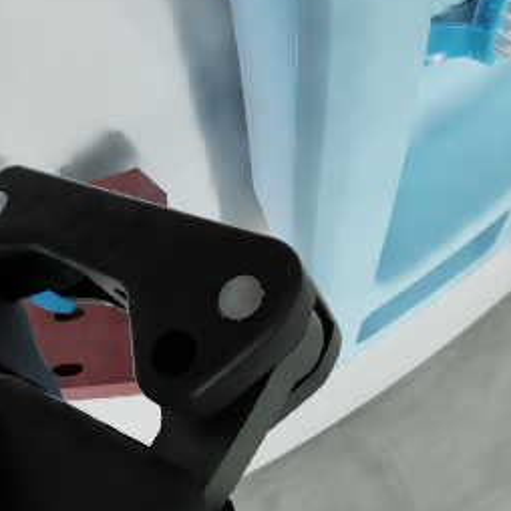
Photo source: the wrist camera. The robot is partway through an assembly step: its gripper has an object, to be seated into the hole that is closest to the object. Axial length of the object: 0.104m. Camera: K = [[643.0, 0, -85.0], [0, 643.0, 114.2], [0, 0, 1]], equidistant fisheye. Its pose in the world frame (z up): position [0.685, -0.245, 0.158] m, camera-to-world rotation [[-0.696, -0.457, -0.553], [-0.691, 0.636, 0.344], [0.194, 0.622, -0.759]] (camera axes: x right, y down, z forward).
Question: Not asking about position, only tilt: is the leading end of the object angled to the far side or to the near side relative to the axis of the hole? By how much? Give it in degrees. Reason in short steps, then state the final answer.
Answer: If it were straight, the object would be seen about 36° from end-on
It's seen about 33° from end-on
Its tail end leans 36 - 33 = 3° to the near side, so its leading end points to the far side
Final answer: far side, 3°
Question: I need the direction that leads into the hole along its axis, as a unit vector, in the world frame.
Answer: [-1.00, 0.00, 0.00]
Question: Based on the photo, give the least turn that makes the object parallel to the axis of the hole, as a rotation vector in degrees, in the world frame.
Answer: [0, 1, 5]
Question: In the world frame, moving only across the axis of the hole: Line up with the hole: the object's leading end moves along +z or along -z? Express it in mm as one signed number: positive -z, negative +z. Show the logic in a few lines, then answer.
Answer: Move toward the bottom of the picture ≈ 1.2 mm, along [0.00, 0.80, 0.60]
Move to the far side ≈ 5.7 mm, along [0.00, 0.60, -0.80]
z: 1.2 × 0.6 + 5.7 × -0.8 = -3.8 mm
Final answer: 3.8
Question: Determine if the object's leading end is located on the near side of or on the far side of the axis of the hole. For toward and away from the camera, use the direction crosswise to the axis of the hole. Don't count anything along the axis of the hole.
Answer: near side
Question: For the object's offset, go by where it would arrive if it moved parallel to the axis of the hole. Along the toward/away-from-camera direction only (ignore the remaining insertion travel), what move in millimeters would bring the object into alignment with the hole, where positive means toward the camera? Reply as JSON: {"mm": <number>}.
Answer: {"mm": -5.7}
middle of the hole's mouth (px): (69, 314)
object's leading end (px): (67, 310)
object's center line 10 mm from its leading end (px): (53, 301)
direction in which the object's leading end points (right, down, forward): [0.63, 0.51, 0.59]
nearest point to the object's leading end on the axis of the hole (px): (54, 307)
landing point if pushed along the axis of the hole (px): (82, 316)
